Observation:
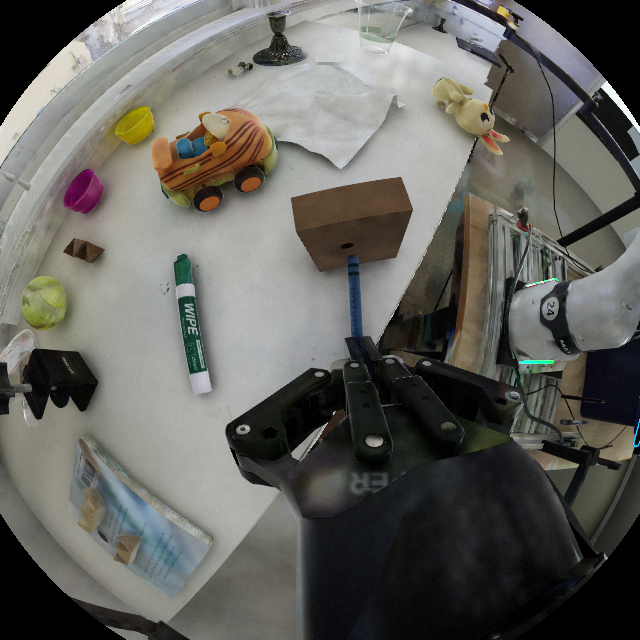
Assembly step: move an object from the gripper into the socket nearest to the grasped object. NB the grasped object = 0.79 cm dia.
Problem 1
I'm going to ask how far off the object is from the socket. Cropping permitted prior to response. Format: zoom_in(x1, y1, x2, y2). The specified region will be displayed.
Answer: zoom_in(300, 230, 400, 330)
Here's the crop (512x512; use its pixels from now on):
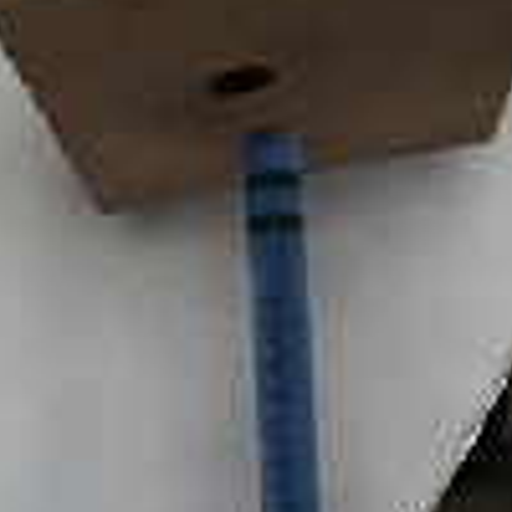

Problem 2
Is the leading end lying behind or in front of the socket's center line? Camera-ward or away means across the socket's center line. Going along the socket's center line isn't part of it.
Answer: behind

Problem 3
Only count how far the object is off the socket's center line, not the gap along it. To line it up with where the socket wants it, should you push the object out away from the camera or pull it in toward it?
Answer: Pull in

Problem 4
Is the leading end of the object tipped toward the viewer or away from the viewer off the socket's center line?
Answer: toward

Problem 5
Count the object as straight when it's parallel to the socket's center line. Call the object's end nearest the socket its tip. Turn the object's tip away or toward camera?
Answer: away

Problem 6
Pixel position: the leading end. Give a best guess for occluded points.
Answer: (268, 132)

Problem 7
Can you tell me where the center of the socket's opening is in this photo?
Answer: (241, 81)

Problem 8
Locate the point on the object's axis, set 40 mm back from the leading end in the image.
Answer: (287, 428)

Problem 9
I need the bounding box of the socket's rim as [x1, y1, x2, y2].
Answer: [207, 66, 275, 95]

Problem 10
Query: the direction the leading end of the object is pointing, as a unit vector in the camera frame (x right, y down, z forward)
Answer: [-0.04, -1.00, 0.04]

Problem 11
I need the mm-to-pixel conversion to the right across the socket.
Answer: 7.7

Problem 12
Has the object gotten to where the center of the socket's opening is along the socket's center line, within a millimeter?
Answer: no

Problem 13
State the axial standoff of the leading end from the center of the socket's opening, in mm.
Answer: 5.0 mm

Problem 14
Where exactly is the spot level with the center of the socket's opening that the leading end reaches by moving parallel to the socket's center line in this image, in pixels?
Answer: (261, 99)

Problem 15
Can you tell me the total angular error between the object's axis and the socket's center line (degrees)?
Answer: 9°
